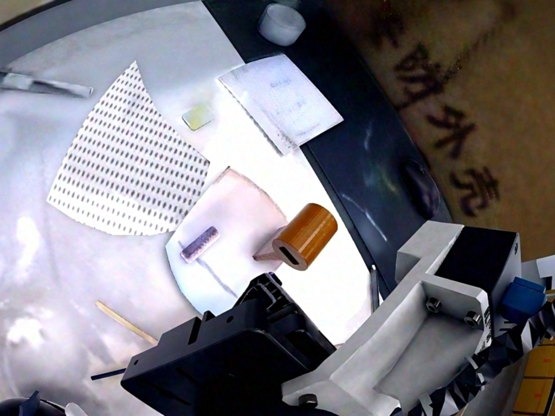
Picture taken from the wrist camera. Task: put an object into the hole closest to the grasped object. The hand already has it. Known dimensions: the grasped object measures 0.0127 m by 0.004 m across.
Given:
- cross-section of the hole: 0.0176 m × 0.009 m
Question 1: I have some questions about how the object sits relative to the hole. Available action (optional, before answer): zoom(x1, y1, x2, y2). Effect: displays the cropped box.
zoom(230, 200, 330, 300)
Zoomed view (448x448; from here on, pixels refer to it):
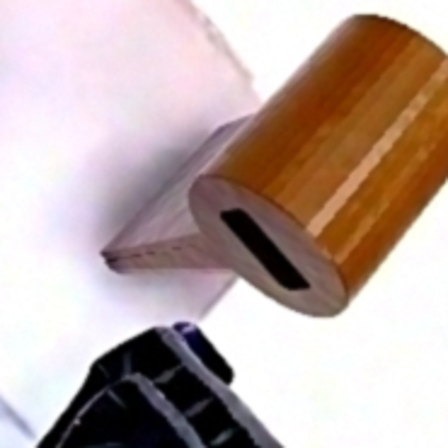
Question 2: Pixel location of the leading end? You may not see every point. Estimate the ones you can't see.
(210, 345)
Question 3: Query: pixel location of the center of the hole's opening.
(264, 250)
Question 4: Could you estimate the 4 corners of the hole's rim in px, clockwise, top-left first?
(215, 212), (242, 207), (314, 288), (284, 290)
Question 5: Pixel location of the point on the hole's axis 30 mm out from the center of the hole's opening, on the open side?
(142, 390)
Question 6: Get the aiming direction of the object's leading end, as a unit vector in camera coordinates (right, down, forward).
[0.62, -0.62, 0.47]
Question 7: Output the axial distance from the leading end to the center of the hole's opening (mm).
18.7 mm
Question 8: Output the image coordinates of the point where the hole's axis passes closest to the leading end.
(189, 335)
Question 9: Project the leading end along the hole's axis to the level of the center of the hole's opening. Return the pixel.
(284, 258)
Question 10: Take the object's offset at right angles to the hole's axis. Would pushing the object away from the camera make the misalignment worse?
No
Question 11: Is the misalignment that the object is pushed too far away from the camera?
No
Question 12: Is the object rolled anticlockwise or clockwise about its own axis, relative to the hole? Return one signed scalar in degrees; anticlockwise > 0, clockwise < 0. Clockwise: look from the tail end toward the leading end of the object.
-8
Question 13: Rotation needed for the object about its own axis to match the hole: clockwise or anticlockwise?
Anticlockwise
